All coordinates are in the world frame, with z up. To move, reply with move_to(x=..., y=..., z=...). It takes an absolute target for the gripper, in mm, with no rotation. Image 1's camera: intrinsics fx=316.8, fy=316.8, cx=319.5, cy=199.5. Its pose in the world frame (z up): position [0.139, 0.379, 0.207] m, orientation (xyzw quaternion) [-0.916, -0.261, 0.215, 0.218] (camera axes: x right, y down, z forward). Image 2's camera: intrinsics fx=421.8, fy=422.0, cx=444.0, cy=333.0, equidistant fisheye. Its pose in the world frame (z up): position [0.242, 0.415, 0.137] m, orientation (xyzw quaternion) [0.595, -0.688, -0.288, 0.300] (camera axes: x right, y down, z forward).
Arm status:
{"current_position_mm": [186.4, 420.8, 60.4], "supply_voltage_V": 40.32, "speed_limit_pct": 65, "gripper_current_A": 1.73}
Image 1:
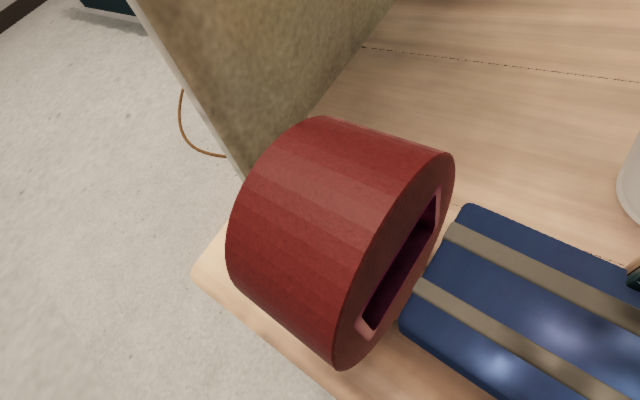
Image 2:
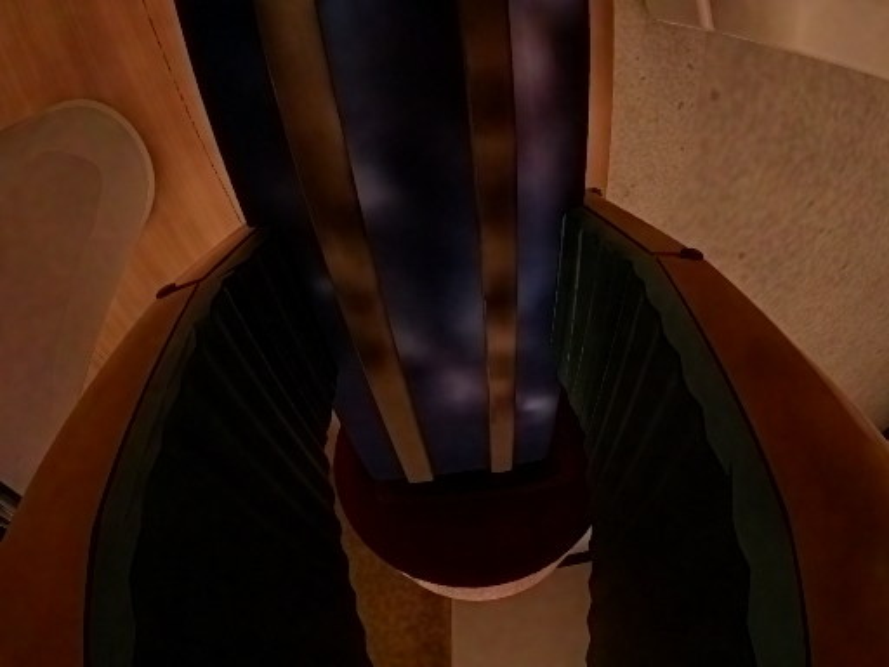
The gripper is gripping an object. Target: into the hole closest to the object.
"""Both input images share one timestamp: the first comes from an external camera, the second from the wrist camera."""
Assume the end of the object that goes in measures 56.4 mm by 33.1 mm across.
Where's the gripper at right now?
[186.4, 420.8, 60.4]
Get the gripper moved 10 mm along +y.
move_to(x=186.4, y=430.8, z=60.4)
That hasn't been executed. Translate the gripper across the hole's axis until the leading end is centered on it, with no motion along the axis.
move_to(x=186.4, y=416.4, z=59.9)
